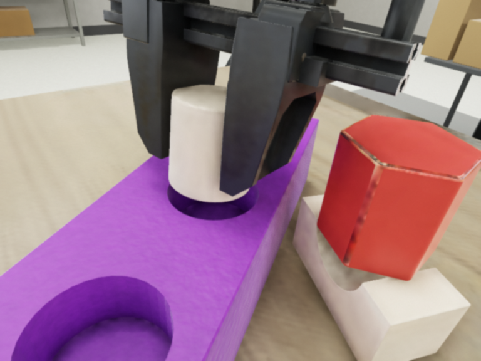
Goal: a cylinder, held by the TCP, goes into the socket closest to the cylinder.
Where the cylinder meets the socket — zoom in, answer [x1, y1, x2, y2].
[100, 70, 320, 290]
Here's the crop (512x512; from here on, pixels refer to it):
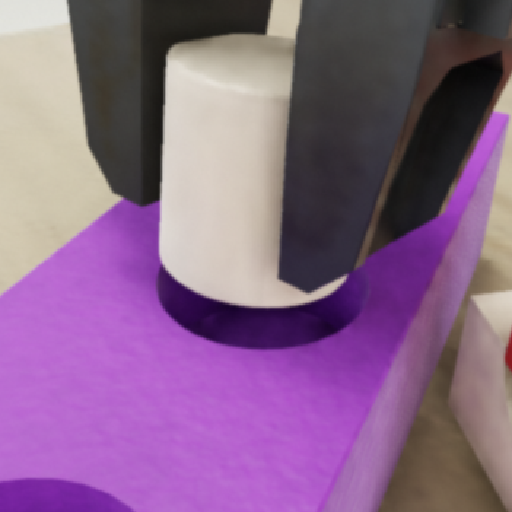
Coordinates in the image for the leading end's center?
(255, 257)
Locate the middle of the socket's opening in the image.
(264, 279)
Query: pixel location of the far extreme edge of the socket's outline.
(264, 223)
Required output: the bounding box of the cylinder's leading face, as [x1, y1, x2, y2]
[159, 214, 348, 310]
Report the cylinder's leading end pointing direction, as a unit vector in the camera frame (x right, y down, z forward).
[-0.14, 0.87, 0.48]
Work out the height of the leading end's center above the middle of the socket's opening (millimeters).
4.9 mm
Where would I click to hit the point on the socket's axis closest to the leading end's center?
(264, 253)
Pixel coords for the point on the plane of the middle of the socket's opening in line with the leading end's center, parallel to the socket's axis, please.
(255, 283)
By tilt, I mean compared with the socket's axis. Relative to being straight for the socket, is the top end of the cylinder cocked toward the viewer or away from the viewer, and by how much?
Away from the viewer, 5°
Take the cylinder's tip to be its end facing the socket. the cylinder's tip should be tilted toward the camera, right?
no
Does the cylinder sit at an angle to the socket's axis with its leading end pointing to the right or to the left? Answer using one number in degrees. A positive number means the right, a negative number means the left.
-5
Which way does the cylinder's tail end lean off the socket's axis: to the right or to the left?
right
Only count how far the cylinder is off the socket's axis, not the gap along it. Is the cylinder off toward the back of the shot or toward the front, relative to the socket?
Toward the front
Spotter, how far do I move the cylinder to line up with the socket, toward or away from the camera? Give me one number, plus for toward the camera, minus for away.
-1.2 mm
